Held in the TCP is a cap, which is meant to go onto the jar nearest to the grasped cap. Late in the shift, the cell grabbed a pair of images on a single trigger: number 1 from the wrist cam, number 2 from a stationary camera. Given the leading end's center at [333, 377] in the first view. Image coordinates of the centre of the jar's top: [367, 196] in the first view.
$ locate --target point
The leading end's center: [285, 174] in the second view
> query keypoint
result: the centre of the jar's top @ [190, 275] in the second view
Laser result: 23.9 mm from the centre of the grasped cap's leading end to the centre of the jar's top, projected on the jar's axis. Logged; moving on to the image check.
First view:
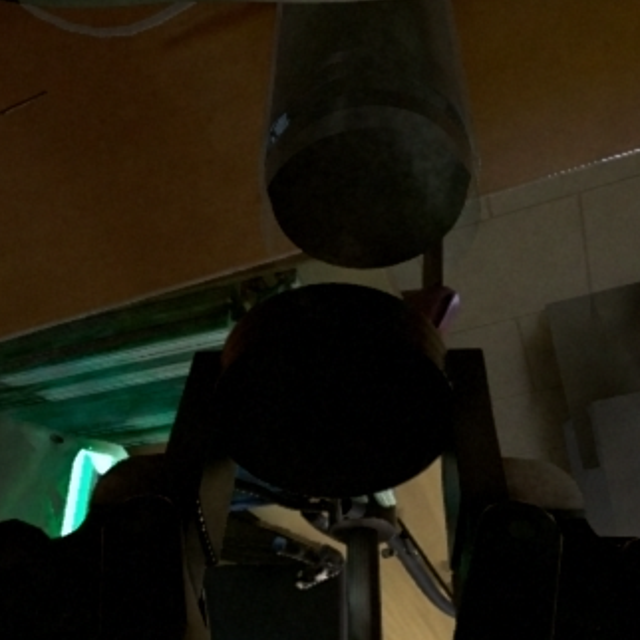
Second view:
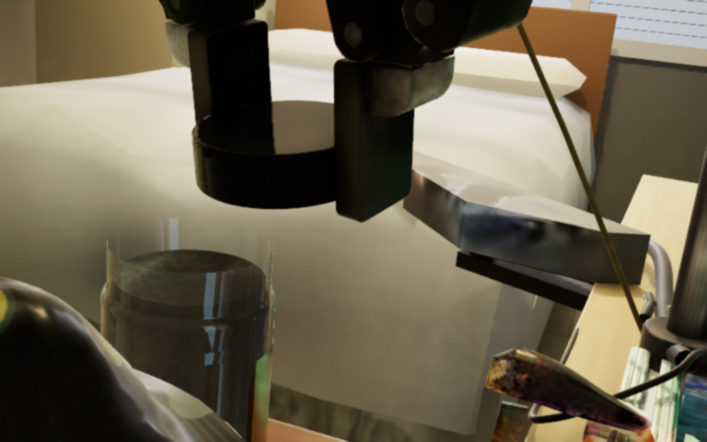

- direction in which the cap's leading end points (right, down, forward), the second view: [0.02, 0.91, 0.42]
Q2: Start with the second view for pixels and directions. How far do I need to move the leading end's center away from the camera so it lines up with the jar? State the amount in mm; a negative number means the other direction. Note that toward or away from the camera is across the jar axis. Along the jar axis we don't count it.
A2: -11.5
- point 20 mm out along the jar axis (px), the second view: [193, 196]
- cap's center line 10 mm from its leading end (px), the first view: [332, 413]
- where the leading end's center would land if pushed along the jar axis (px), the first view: [334, 289]
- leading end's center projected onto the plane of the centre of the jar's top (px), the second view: [279, 262]
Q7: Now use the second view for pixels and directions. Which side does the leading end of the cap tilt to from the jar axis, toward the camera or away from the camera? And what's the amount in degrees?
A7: away, 7°
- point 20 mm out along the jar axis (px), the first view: [370, 271]
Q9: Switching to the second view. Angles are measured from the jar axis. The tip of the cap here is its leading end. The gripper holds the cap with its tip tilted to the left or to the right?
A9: The tip is tilted to the right.
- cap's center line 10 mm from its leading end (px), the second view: [283, 136]
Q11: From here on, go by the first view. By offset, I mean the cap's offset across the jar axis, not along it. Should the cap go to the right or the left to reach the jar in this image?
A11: The right
